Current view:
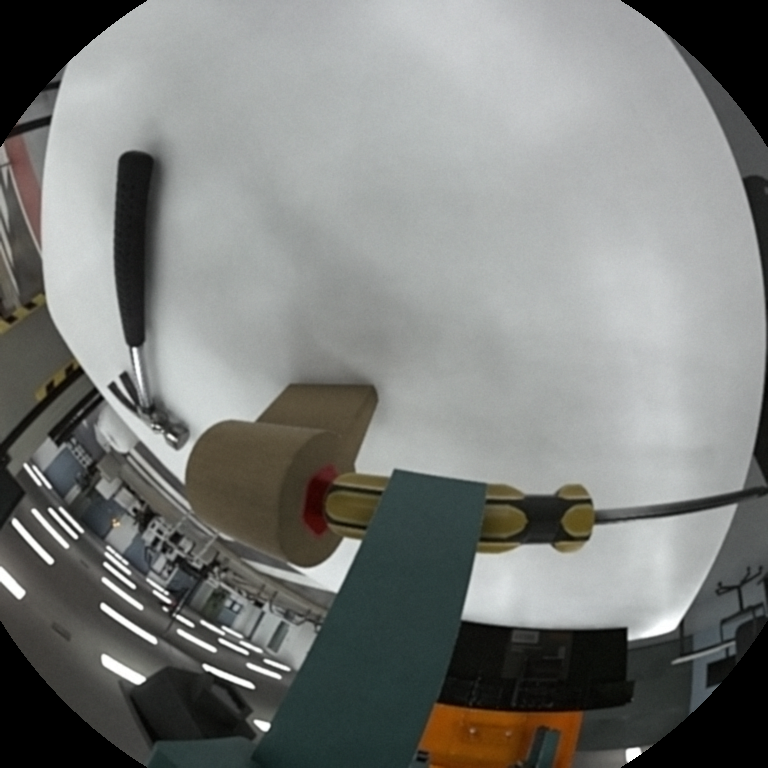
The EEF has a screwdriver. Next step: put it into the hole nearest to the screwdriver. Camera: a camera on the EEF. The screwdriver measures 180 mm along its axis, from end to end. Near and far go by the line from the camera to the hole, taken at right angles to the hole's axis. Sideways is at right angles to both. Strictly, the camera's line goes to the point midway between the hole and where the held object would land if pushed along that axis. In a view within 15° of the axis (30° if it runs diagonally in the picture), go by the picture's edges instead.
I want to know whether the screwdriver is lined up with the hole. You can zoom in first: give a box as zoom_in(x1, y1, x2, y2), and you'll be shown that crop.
zoom_in(160, 318, 610, 768)
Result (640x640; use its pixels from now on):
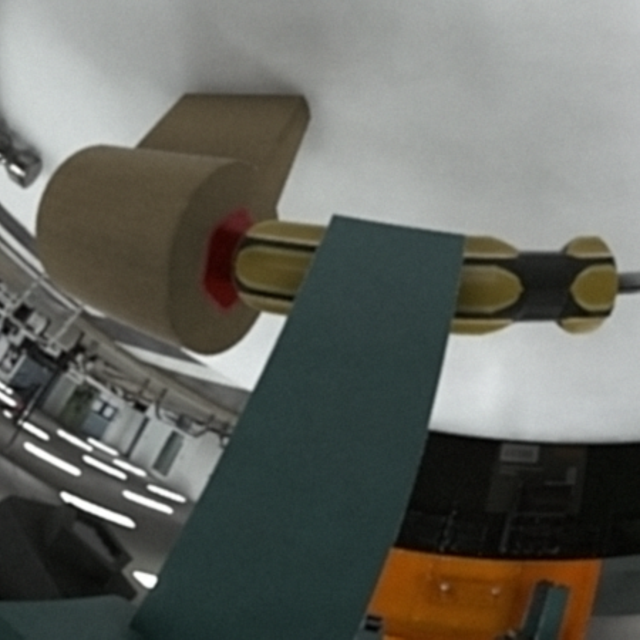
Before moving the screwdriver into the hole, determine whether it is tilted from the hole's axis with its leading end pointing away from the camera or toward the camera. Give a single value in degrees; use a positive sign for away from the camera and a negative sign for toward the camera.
-8
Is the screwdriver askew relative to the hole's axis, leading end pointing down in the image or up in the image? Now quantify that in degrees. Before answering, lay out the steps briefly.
Leading end at (237, 261)
50 mm back along its center line: (470, 285)
If it were straight, that would be at (470, 296)
The difference has a component of 11.3 px up in the image
At about 5.02 px/mm, that's 11.3 / 5.02 = 2.3 mm
Its back end leans asin(2.3 / 50) = 3° that way, so its leading end points down in the image
Answer: 3° down
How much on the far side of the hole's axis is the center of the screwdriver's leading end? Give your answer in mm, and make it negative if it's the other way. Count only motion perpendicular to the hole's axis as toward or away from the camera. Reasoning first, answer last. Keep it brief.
Leading end at (237, 261), hole at (233, 260)
Gap along the axis ≈ 5.6 mm
Pushed straight in, it lands at (217, 256)
Its miss has a component of 17.0 px toward the camera
Scale that way ≈ 2.26 px/mm
Offset = 17.0 / 2.26 = 7.5 mm
Answer: -7.5
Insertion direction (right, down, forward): [-0.92, -0.01, 0.38]
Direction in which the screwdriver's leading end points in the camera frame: [-0.97, -0.03, 0.25]
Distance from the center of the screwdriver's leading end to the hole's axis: 7.6 mm
